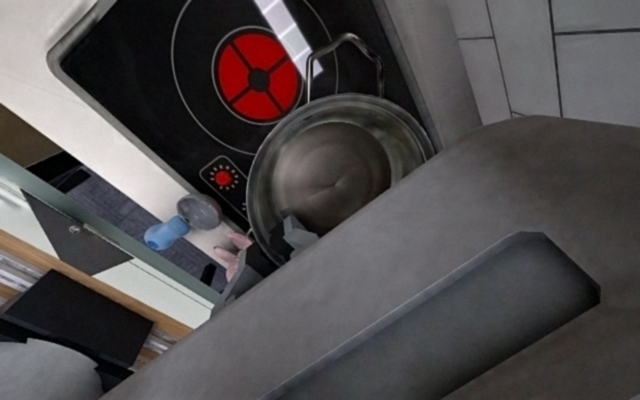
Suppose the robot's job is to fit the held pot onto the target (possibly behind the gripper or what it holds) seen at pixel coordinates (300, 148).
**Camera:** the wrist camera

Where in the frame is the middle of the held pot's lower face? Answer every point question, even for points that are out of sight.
(334, 185)
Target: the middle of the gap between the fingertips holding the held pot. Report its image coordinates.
(275, 239)
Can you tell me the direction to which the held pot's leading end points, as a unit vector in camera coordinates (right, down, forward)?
[-0.20, -0.32, 0.93]
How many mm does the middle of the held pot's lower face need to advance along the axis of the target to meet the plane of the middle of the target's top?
53.6 mm
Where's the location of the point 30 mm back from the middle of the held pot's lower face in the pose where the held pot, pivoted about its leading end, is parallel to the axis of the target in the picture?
(342, 212)
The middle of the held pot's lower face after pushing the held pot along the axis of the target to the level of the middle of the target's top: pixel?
(324, 153)
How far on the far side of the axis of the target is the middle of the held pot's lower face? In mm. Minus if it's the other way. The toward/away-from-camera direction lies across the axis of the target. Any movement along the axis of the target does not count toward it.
+7.6
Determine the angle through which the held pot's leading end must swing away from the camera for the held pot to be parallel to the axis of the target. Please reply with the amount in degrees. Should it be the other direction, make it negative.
-11.0
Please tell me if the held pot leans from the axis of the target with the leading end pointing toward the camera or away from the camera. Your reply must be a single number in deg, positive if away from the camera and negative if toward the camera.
+11.0
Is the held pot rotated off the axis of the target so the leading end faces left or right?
left
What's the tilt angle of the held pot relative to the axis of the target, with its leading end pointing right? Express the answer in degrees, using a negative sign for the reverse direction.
-8.2
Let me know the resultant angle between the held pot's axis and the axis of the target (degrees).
13.7°
